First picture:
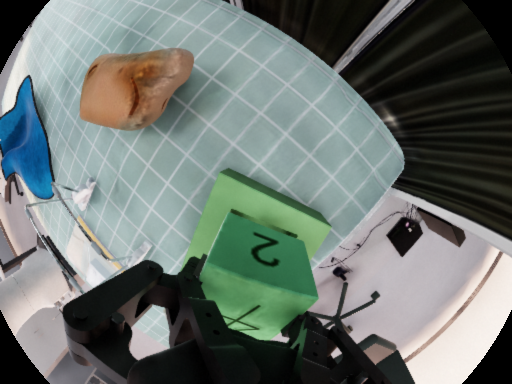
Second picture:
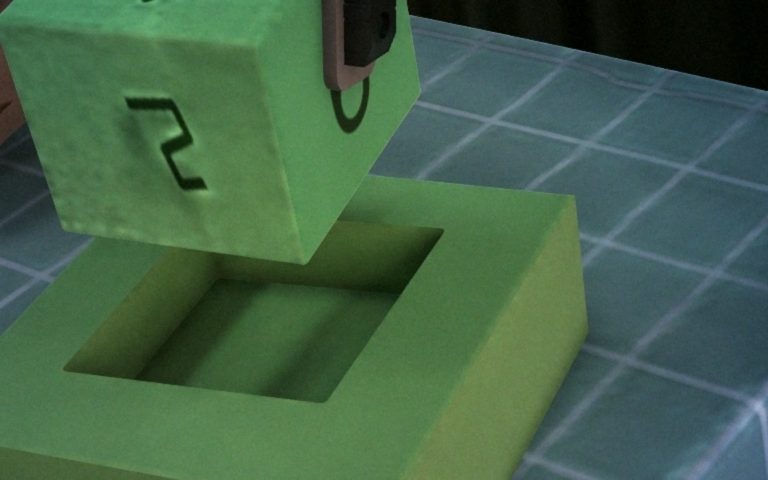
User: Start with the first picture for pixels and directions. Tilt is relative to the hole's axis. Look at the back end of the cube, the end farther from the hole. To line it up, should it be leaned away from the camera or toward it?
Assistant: Toward it
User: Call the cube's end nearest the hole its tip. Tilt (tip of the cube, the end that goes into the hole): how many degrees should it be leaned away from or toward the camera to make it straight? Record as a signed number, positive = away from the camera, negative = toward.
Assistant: 7°
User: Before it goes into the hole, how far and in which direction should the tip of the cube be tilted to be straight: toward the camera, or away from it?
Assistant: 7° away from the camera
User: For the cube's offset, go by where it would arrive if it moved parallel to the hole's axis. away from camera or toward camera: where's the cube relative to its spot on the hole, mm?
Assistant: toward camera, 13.5 mm
